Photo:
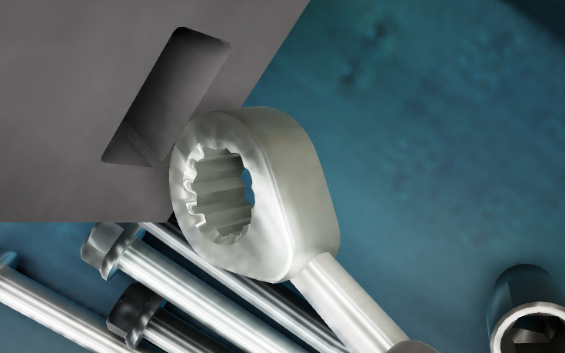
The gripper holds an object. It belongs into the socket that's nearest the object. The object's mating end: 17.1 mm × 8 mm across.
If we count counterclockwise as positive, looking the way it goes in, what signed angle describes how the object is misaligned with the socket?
13.5°
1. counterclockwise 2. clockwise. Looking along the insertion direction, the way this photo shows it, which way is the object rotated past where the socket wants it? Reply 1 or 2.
1
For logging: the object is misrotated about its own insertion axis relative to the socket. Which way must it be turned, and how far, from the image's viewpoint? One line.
clockwise 13.5 degrees
